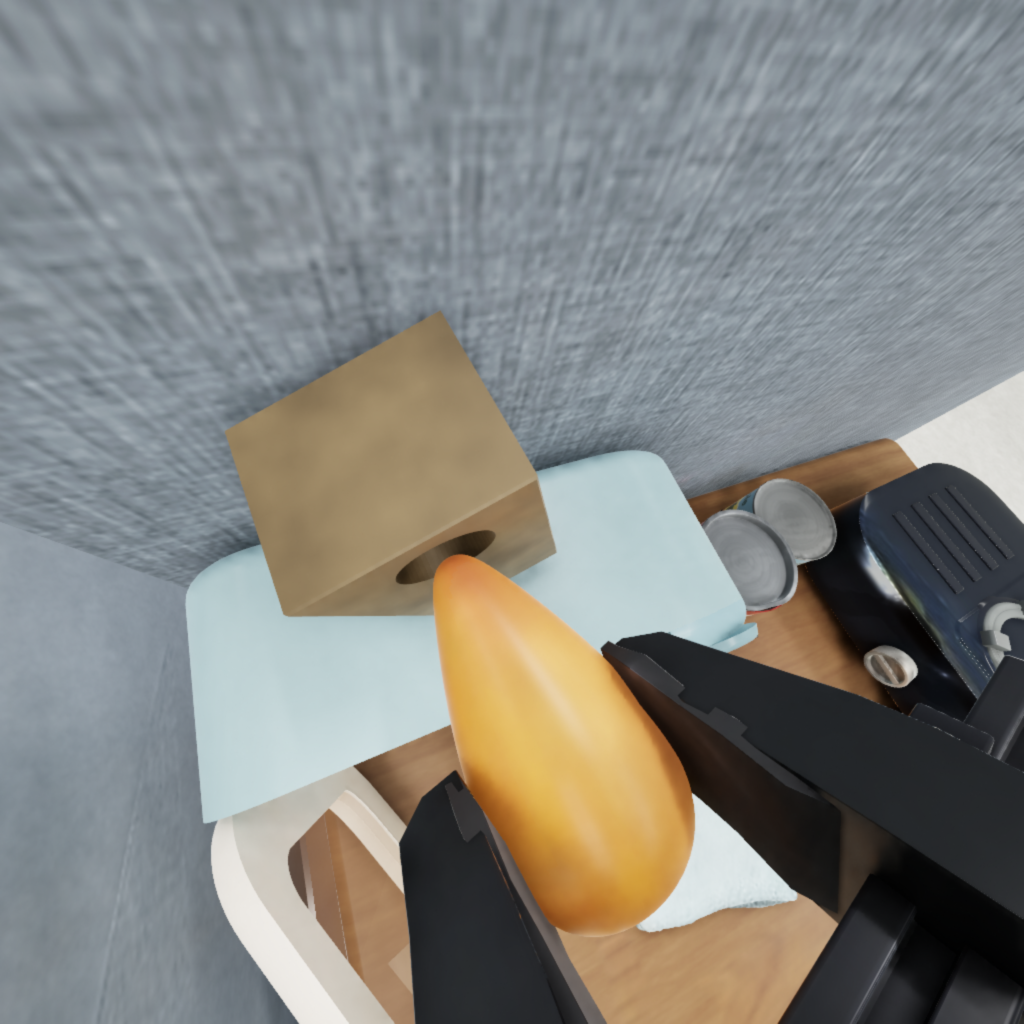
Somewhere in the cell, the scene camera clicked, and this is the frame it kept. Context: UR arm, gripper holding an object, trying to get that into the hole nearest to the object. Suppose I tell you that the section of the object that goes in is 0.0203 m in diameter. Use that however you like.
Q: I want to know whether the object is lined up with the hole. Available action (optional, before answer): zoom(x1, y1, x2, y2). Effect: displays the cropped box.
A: zoom(200, 394, 830, 1024)
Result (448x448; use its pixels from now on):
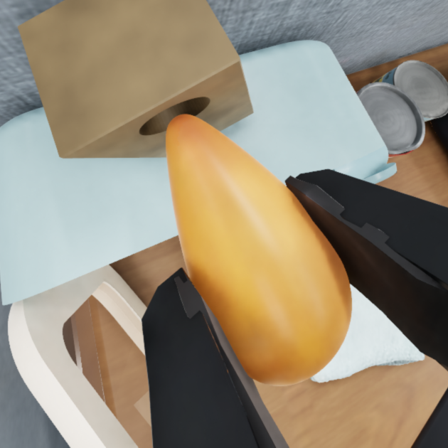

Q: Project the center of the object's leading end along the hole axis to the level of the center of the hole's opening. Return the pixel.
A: (174, 113)

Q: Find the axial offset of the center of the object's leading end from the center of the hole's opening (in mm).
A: 1 mm

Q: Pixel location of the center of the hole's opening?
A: (176, 116)

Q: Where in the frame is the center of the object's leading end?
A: (175, 116)

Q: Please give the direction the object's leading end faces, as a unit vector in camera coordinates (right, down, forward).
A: [-0.53, -0.80, 0.28]

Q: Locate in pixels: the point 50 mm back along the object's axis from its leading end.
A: (287, 306)

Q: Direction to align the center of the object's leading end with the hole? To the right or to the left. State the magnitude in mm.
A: 0 mm

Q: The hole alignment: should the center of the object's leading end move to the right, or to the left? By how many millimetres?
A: 0 mm

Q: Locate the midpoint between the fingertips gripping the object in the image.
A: (253, 251)

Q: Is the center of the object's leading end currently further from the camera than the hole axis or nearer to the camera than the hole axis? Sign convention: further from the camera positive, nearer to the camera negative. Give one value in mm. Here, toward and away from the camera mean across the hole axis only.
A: -4

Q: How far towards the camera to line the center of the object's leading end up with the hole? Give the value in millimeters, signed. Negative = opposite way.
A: -4

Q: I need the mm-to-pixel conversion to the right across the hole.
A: 3.6

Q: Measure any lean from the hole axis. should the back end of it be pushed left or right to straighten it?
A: left

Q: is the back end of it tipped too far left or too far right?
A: right

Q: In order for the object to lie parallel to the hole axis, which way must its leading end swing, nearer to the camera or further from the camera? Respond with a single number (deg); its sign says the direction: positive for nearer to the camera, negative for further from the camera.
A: 0
